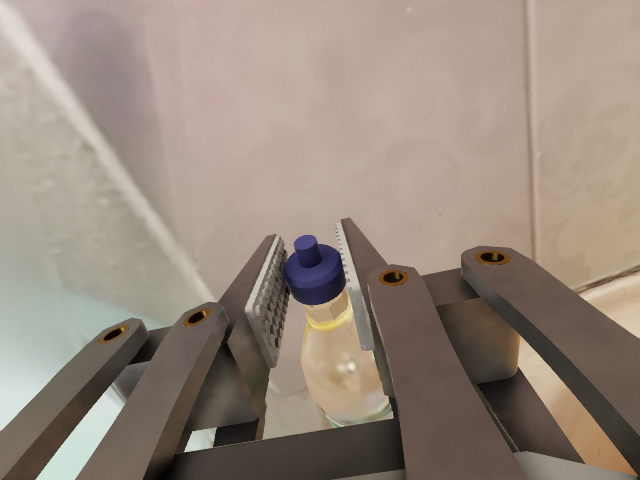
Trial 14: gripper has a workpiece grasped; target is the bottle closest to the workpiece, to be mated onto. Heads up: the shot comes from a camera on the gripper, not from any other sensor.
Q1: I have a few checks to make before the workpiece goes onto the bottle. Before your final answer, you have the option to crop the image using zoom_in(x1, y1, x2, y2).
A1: zoom_in(250, 210, 380, 340)
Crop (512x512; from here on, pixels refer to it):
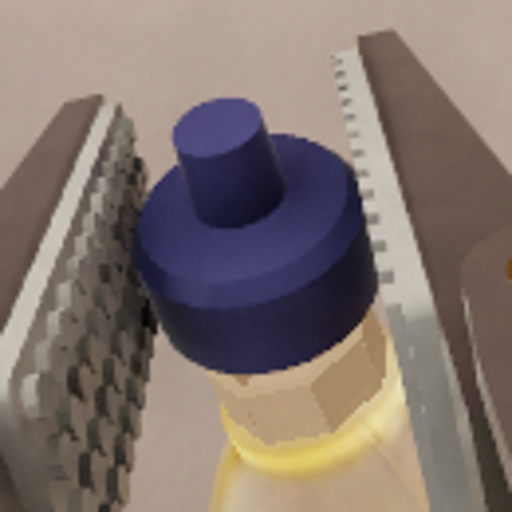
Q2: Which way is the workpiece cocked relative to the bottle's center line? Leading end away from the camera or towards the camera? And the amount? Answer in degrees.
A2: away, 14°
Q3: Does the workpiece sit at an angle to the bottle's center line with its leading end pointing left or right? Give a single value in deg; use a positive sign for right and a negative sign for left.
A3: -6
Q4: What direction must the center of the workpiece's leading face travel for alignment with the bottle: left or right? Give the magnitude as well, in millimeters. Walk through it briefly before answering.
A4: Leading end at [267, 281], bottle at [286, 332]
Gap along the axis ≈ 6.8 mm
Pushed straight on, it lands at [291, 328]
Its miss has a component of 5.4 px right
Scale that way ≈ 8.97 px/mm
Offset = 5.4 / 8.97 = 0.6 mm
Answer: left, 0.6 mm
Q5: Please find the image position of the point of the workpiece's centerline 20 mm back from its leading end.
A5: [221, 141]
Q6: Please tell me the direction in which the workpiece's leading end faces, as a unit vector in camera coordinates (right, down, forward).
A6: [0.22, 0.78, 0.59]
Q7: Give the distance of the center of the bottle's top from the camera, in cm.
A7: 11.1 cm
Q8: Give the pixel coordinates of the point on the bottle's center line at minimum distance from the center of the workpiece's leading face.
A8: [263, 285]
